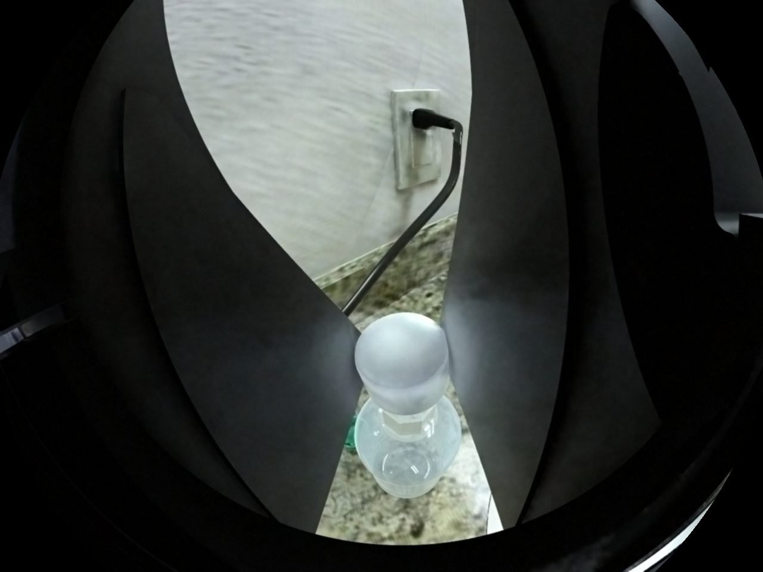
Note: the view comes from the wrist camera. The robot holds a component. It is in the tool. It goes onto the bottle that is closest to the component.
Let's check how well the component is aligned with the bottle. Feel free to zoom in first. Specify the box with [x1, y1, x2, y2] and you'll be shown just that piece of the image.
[320, 310, 470, 460]
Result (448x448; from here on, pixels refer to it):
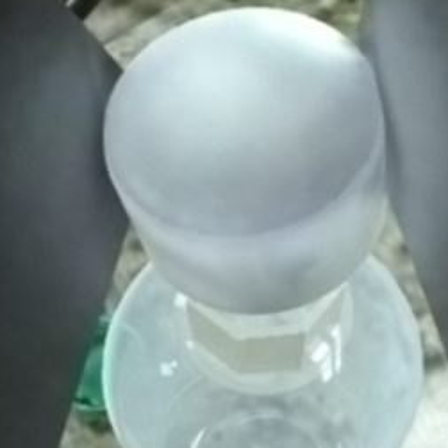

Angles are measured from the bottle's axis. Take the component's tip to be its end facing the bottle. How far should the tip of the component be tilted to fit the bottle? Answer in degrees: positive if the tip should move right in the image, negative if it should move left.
-6°

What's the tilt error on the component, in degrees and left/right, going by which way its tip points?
6° right

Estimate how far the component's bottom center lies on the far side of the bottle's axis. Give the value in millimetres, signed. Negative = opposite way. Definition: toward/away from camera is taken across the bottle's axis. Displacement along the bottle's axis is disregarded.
-2

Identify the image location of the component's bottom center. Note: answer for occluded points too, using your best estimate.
x=260, y=200

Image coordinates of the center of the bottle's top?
x=262, y=263

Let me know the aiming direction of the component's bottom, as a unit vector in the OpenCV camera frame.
[0.19, 0.74, 0.65]

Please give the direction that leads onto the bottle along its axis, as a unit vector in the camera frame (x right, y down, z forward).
[0.08, 0.75, 0.65]

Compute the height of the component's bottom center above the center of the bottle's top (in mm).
21 mm

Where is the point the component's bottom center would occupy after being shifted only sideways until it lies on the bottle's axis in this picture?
x=262, y=189

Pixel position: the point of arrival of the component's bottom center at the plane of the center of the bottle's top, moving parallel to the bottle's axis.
x=261, y=273
